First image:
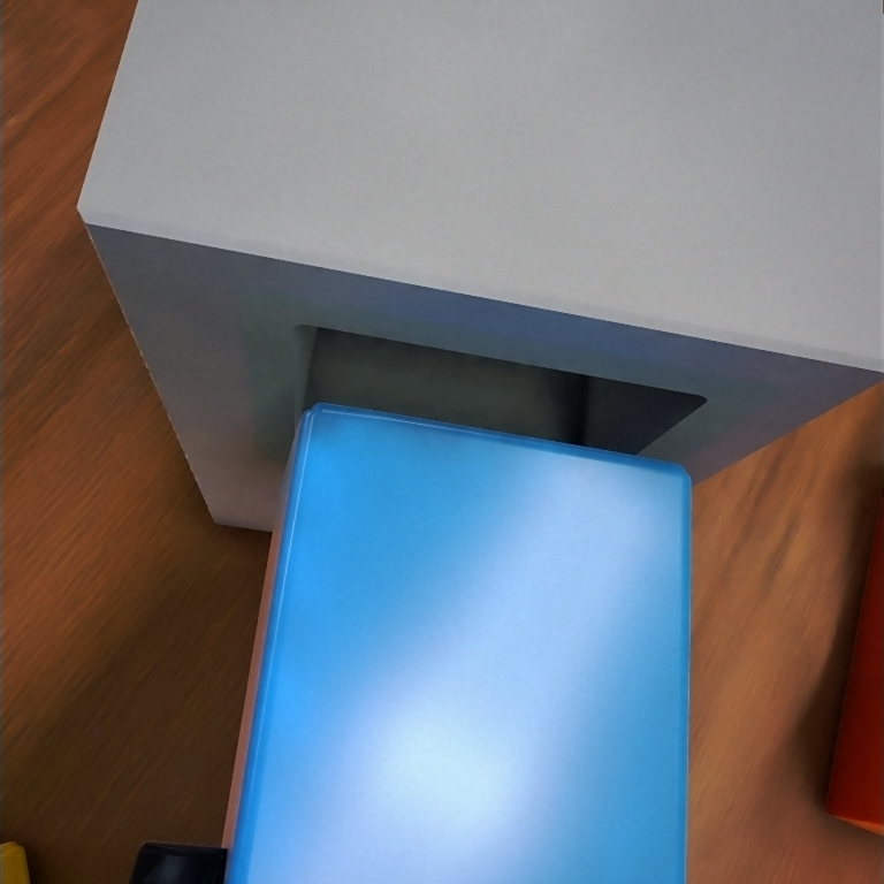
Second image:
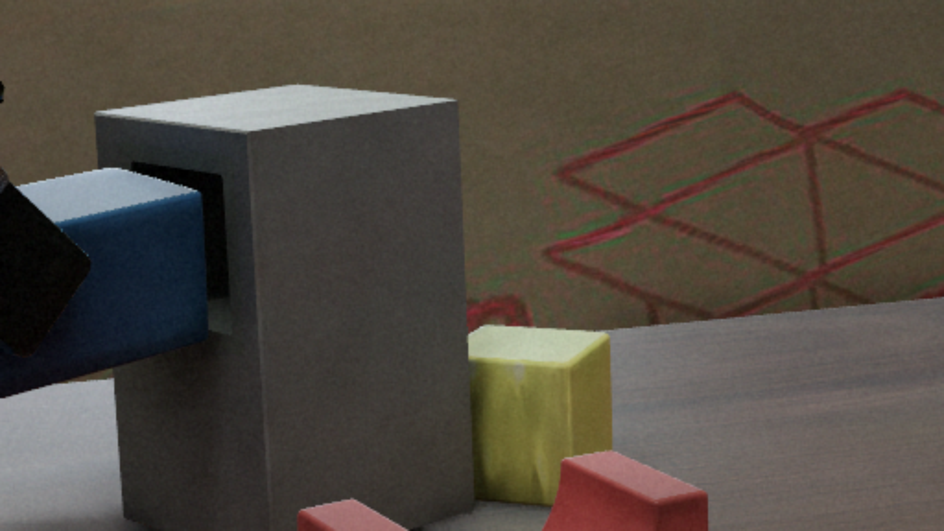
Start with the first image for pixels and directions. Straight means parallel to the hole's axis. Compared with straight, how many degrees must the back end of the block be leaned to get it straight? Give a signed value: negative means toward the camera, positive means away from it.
-2.6°
